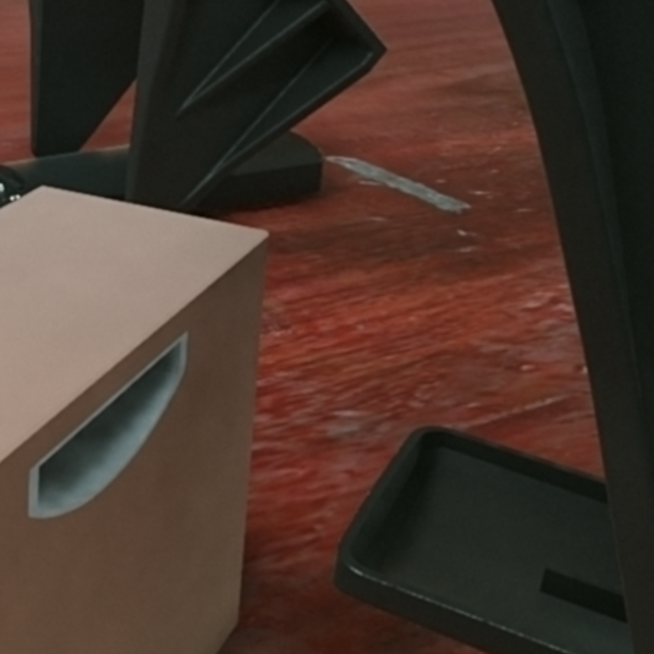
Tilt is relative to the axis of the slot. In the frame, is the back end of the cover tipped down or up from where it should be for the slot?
down
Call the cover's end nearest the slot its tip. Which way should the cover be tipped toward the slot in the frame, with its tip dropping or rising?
dropping
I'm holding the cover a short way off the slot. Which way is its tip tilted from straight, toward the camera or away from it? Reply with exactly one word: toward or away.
toward
